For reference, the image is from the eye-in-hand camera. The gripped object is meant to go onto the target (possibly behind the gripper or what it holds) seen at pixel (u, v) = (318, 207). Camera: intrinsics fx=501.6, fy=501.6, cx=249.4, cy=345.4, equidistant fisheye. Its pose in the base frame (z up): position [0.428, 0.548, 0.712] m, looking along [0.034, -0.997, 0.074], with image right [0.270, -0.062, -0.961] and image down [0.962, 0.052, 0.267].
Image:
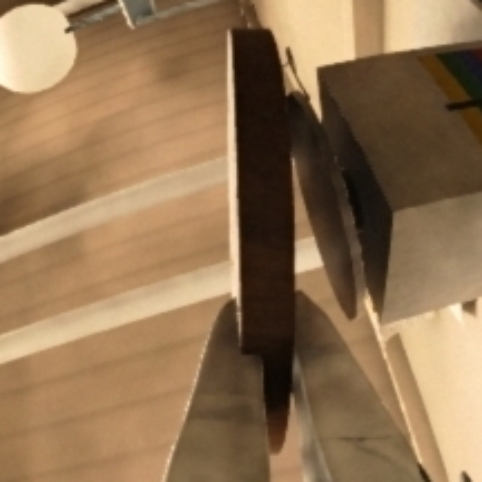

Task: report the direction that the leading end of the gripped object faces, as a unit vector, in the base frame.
[0.24, -0.11, -0.97]
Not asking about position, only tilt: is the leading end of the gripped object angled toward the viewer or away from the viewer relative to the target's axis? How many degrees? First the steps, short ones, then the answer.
If it were straight, the gripped object would be seen about 89° from end-on
It's seen about 85° from end-on
Its rear end leans 89 - 85 = 4° toward the viewer, so its leading end points away from the viewer
=> 4° away
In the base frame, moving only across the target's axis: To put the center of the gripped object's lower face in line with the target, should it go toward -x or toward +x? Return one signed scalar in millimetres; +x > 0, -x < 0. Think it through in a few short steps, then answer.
Move toward the bottom of the picture ≈ -6.3 mm, along [0.98, -0.18, 0.00]
Move away from the viewer ≈ -0.9 mm, along [-0.18, -0.98, 0.00]
x: -6.3 × 0.98 + -0.9 × -0.18 = -6.0 mm
=> -6.0
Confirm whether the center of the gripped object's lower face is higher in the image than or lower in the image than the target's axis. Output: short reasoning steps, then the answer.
Leading end at (266, 241), target at (318, 207)
Gap along the axis ≈ 19.2 mm
Pushed straight on, it lands at (323, 226)
Its miss has a component of 19.3 px toward the bottom of the picture
Scale that way ≈ 3.05 px/mm
Offset = 19.3 / 3.05 = 6.3 mm
=> lower
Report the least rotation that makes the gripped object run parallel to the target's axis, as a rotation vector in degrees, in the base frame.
[6, 14, 0]
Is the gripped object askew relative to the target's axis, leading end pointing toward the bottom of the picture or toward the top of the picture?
down
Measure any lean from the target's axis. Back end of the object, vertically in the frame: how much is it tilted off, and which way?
15°, up
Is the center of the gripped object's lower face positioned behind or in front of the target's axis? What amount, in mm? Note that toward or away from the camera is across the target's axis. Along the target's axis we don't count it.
Can't tell exactly from this view: somewhere between 6.0 mm in front and 17.0 mm behind. A closer look or another angle would help.
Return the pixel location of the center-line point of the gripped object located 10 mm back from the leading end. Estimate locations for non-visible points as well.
(235, 242)
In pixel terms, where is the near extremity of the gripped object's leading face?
(295, 246)
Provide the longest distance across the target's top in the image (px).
237
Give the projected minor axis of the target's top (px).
33
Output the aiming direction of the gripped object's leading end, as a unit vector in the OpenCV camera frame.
[1.00, -0.03, 0.04]
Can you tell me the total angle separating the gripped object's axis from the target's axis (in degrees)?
15
